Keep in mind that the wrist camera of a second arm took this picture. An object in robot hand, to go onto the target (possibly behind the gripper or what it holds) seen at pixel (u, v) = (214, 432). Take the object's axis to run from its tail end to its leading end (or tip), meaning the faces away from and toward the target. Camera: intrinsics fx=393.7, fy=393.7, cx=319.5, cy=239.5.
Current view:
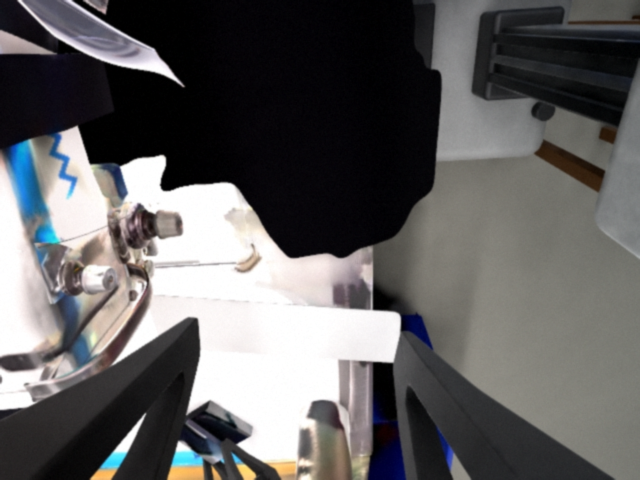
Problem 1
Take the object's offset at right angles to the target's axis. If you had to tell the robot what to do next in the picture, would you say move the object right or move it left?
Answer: I'd say move it right.
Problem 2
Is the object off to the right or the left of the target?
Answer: It's off to the left.
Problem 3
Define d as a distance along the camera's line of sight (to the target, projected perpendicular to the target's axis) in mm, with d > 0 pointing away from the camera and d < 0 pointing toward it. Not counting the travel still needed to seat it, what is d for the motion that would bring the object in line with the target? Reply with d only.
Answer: 6.4
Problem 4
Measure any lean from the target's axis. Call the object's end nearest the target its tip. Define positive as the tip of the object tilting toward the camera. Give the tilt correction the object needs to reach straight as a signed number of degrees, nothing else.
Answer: 3
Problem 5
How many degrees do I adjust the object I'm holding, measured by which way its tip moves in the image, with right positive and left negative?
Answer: -5°
